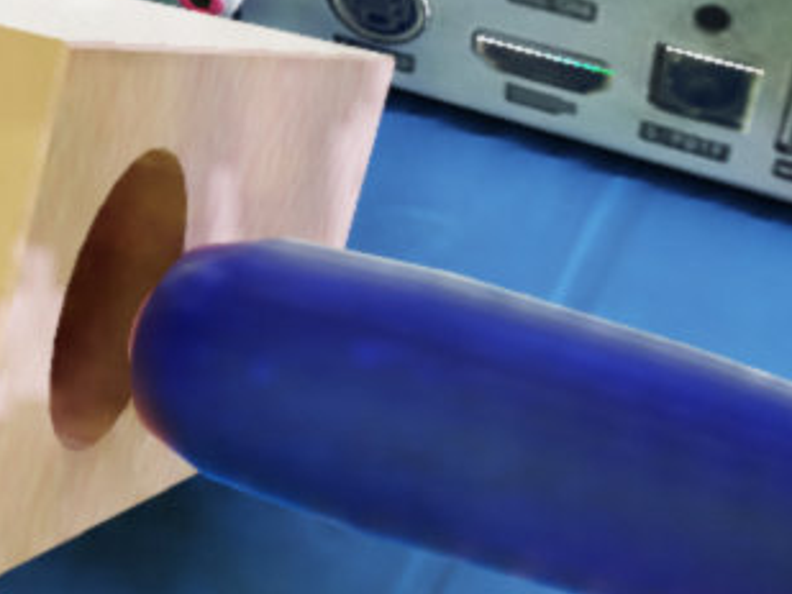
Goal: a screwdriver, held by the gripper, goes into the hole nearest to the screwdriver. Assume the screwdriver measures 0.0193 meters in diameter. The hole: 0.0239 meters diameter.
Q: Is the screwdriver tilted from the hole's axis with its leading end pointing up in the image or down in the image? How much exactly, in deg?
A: 1 degree down
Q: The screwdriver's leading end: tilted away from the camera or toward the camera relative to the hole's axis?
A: away
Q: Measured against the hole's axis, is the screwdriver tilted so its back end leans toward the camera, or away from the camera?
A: toward
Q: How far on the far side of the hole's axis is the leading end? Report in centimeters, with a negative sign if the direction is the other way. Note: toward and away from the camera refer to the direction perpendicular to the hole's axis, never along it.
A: 0.25
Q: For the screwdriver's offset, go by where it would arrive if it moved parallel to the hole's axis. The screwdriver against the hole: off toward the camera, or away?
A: away
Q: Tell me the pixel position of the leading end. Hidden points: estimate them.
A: (154, 331)
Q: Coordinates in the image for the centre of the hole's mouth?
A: (121, 301)
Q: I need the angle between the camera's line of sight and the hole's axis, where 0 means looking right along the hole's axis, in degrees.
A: 71
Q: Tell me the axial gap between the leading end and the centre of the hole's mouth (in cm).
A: 0.24
